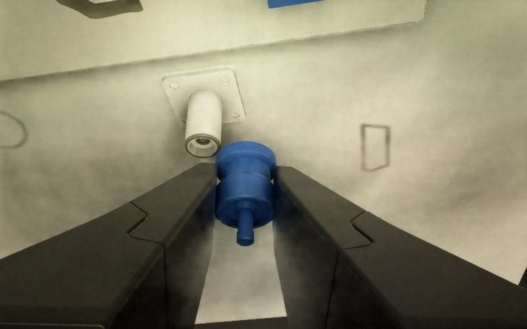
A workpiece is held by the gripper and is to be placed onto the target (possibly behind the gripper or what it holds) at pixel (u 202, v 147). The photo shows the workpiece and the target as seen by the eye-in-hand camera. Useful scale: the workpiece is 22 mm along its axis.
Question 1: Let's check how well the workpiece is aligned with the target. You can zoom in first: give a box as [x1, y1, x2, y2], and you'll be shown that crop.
[140, 110, 330, 300]
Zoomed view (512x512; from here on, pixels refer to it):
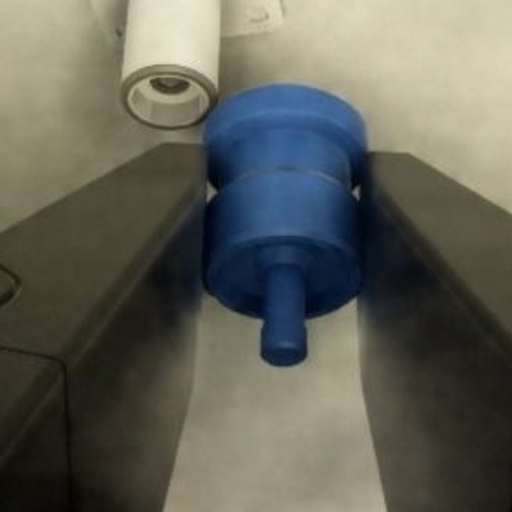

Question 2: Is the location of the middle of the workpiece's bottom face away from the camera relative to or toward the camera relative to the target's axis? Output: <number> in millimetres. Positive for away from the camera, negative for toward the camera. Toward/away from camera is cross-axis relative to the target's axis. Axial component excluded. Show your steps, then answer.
Leading end at [284, 135], target at [168, 101]
Gap along the axis ≈ 1.4 mm
Pushed straight on, it lands at [284, 122]
Its miss has a component of 17.2 px away from the camera
Scale that way ≈ 7.39 px/mm
Offset = 17.2 / 7.39 = 2.3 mm
Answer: 2.3

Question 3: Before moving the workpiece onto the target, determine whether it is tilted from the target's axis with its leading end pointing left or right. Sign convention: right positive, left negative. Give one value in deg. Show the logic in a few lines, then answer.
Leading end at [284, 135]
20 mm back along its center line: [283, 332]
If it were straight, that would be at [284, 333]
The difference has a component of 0.8 px left
At about 12.78 px/mm, that's 0.8 / 12.78 = 0.1 mm
Its rear end leans asin(0.1 / 20) = 0° that way
Answer: 0
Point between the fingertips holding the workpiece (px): [295, 184]
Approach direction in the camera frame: [-0.02, -0.78, 0.62]
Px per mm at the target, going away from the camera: 7.5
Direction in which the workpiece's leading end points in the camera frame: [-0.02, -0.78, 0.63]
